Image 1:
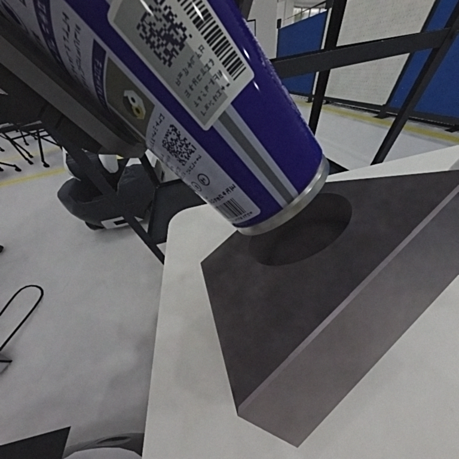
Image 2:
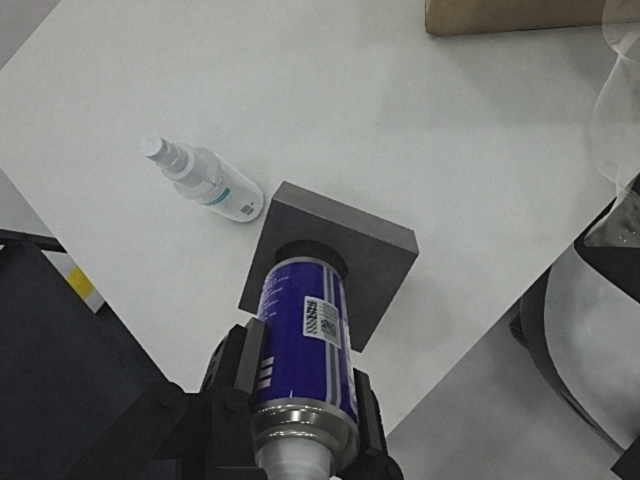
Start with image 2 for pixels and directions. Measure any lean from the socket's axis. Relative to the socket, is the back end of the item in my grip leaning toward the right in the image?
Yes
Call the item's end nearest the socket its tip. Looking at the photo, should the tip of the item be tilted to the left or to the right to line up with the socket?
To the right.
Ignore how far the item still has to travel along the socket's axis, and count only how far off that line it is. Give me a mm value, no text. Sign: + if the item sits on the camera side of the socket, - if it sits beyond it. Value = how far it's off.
2
